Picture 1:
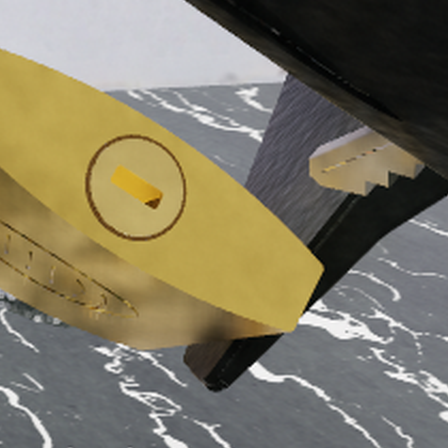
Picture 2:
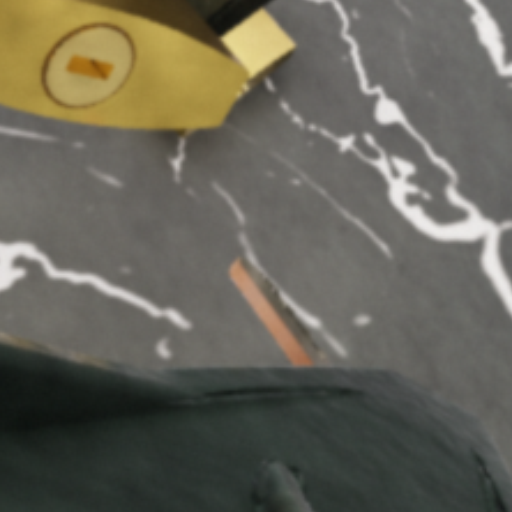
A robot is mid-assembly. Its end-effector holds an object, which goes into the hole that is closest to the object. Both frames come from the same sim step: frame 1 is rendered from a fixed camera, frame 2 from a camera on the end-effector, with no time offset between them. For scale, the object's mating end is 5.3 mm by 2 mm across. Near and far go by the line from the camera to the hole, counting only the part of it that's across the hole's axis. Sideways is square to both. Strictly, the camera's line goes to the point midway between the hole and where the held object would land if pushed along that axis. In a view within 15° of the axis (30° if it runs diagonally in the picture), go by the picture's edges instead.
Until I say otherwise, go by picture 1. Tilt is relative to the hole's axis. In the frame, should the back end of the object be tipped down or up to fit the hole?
down
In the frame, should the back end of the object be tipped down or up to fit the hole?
down
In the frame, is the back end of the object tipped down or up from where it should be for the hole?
up
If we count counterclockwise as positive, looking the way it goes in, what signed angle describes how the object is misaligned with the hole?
-11°
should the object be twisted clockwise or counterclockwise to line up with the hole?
counterclockwise
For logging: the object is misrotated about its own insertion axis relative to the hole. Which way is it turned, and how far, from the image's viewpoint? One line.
clockwise 11 degrees
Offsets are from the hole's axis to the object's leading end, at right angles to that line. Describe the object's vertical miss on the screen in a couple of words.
Too far down
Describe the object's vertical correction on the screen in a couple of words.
Move it up
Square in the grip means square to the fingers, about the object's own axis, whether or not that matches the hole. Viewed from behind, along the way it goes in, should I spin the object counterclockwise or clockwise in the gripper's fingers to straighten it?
counterclockwise
